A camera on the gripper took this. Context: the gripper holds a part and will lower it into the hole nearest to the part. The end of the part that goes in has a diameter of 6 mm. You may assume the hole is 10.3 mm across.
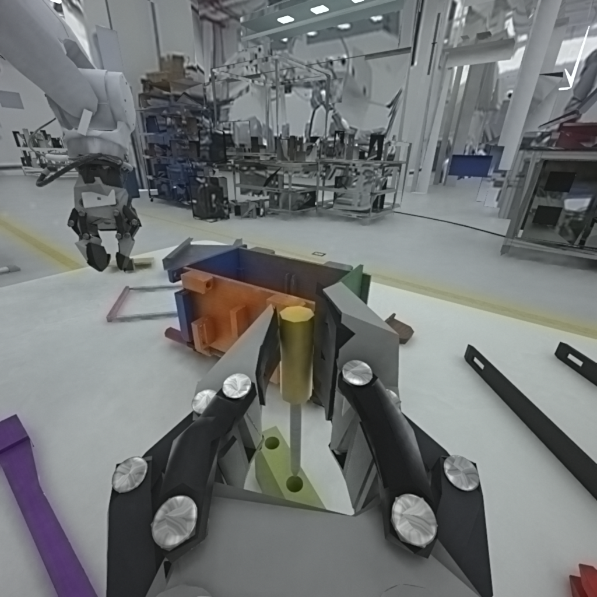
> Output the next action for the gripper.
Move the part 3.7 mm farther from the camera. Then push it straight in.
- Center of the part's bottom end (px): [295, 475]
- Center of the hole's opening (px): [294, 483]
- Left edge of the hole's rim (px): [286, 483]
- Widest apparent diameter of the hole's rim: 17 px
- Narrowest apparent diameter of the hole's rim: 17 px
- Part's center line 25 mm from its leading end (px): [295, 444]
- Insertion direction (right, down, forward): [-0.03, 0.90, 0.43]
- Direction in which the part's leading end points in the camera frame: [-0.01, 0.91, 0.42]
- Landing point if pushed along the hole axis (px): [294, 490]
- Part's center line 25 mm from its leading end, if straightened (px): [296, 445]
